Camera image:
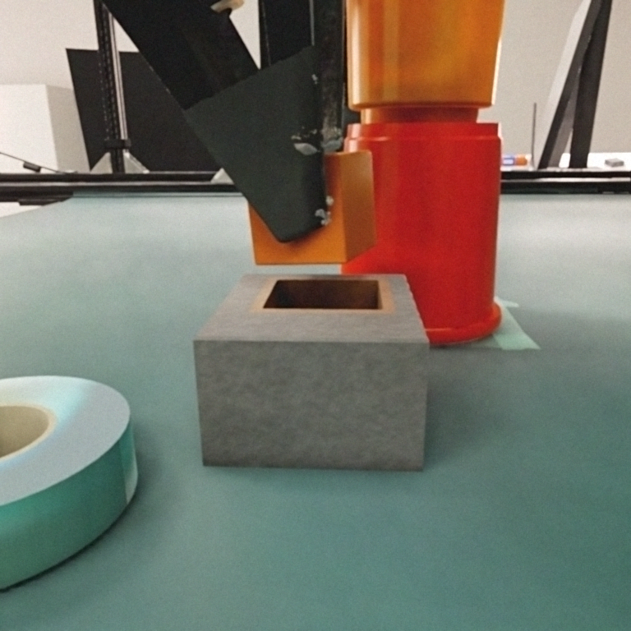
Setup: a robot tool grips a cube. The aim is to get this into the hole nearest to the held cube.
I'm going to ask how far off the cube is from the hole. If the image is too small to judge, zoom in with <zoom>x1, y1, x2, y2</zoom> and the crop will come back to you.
<zoom>190, 170, 410, 390</zoom>
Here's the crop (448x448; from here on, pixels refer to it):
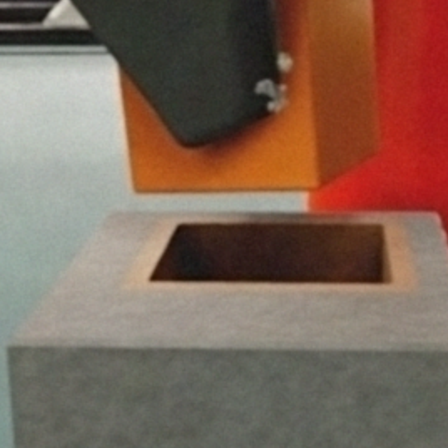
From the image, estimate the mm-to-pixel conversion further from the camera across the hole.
2.2
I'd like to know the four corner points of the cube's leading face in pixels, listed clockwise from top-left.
(130, 195), (215, 158), (383, 153), (320, 192)
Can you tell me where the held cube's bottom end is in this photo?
(262, 174)
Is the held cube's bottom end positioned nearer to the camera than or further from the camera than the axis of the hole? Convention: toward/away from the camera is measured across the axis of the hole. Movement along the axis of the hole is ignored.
further
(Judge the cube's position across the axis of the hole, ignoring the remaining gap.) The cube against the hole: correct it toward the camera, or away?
toward the camera
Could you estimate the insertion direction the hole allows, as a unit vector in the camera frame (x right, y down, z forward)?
[0.01, 0.95, 0.30]
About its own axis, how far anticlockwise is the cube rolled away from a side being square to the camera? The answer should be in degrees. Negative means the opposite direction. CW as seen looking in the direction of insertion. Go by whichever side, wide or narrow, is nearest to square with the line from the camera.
-24
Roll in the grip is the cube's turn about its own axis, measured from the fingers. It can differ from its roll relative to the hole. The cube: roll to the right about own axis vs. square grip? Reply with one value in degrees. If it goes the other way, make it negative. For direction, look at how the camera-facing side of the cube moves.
-15
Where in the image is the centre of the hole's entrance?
(275, 250)
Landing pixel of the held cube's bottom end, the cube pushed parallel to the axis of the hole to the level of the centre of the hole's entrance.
(262, 234)
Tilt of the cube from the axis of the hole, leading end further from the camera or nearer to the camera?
nearer
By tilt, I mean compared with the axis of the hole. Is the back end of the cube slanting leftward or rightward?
It slants leftward.
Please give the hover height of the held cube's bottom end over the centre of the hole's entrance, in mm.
7.9 mm
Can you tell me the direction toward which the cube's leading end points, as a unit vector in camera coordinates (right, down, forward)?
[0.10, 0.96, 0.27]
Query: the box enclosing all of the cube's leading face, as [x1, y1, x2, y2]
[130, 153, 383, 195]
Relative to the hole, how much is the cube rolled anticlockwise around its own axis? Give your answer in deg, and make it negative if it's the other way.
-19
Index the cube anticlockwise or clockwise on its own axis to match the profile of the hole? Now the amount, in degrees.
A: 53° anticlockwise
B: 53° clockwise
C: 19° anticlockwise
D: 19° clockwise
C
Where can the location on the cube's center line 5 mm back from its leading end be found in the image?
(258, 134)
